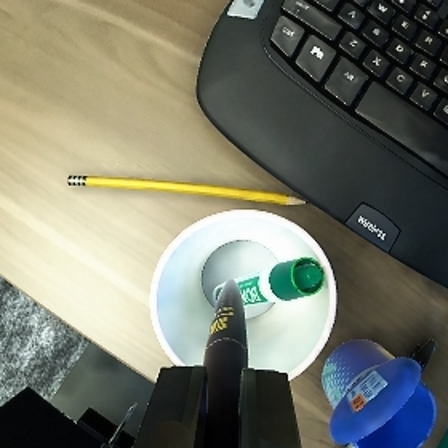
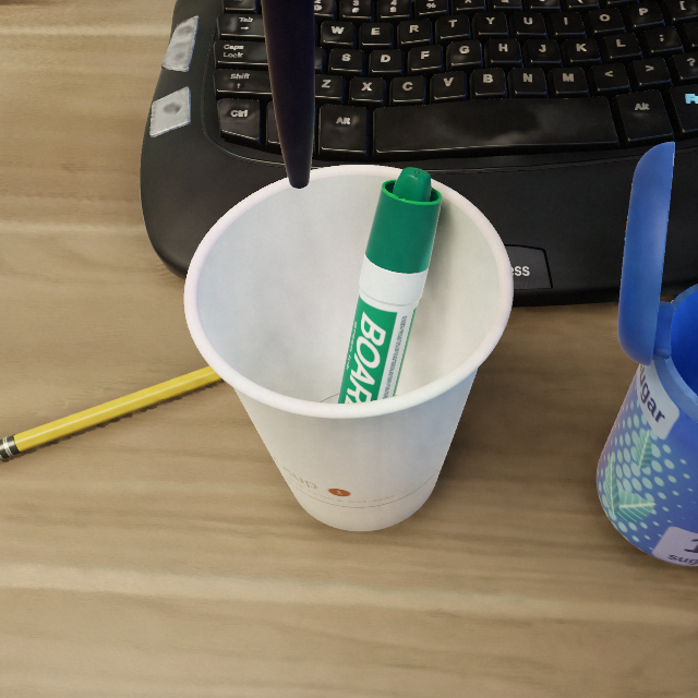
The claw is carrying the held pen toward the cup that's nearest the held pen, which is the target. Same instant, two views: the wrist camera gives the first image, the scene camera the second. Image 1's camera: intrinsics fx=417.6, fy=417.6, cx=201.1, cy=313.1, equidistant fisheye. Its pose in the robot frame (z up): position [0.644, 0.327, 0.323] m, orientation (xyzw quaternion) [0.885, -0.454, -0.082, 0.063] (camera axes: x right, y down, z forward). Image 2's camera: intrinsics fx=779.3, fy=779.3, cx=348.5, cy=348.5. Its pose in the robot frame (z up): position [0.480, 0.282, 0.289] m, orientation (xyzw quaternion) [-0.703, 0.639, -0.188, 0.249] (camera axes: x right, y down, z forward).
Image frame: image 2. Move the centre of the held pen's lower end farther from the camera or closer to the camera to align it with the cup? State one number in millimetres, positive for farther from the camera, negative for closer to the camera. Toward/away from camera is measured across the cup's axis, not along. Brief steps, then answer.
Leading end at [299, 180], cup at [347, 274]
Gap along the axis ≈ 26.7 mm
Pushed straight in, it lands at [309, 254]
Its miss has a component of 24.0 px farther from the camera
Scale that way ≈ 2.69 px/mm
Offset = 24.0 / 2.69 = 8.9 mm
So: -8.9

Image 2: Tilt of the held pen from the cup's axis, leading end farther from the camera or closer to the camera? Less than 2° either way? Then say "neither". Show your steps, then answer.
If it were straight, the held pen would be seen about 49° from end-on
It's seen about 42° from end-on
Its back end leans 49 - 42 = 7° closer to the camera, so its leading end points farther from the camera
So: Farther

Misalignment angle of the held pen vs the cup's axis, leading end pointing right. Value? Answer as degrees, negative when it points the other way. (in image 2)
-3
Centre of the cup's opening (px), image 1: [243, 304]
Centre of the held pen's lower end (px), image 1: [231, 285]
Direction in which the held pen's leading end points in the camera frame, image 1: [0.08, -0.31, 0.95]
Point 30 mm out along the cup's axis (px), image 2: [340, 190]
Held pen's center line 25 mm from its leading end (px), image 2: [294, 104]
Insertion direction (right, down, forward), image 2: [0.05, 0.59, 0.81]
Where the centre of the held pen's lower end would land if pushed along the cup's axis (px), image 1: [232, 278]

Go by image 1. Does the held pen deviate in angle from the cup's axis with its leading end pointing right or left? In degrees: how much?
0°

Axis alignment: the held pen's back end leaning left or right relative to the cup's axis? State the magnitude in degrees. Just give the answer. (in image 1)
0°
